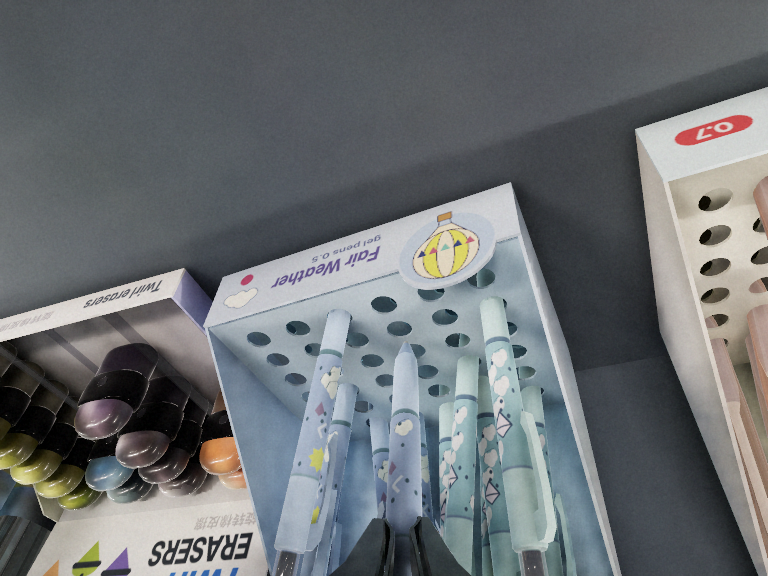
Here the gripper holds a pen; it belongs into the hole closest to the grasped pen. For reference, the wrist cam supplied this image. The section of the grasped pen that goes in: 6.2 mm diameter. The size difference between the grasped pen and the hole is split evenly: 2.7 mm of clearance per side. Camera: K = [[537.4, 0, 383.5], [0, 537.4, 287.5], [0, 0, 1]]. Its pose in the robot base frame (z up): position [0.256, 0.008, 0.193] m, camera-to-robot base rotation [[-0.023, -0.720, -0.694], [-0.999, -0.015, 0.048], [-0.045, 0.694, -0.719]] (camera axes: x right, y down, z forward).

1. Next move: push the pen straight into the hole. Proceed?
Not yet. Tilt the pen's rear end 16° away from the viewer, pivoting on its leading end. Move the pen 3 mm to the left and 3 mm toward the viewer. Then guide it straight in.

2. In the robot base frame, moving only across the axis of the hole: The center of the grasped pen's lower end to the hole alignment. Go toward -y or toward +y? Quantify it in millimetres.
+y, 3 mm

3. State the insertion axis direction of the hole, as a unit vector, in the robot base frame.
[0.00, 0.00, -1.00]

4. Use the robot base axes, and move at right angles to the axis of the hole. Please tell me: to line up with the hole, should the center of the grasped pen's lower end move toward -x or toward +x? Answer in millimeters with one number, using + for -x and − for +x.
-3

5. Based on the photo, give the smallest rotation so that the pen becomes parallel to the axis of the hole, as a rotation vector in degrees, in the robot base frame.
[0, -16, 0]

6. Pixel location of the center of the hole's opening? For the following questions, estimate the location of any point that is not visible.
(399, 329)

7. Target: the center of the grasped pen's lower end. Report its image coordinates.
(406, 343)

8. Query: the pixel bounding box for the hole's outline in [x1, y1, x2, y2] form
[386, 320, 412, 337]

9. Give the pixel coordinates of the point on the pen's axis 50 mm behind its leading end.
(405, 419)

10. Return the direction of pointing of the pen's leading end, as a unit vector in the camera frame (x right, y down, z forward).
[0.05, -0.48, 0.88]

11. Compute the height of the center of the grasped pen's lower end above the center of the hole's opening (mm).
6 mm
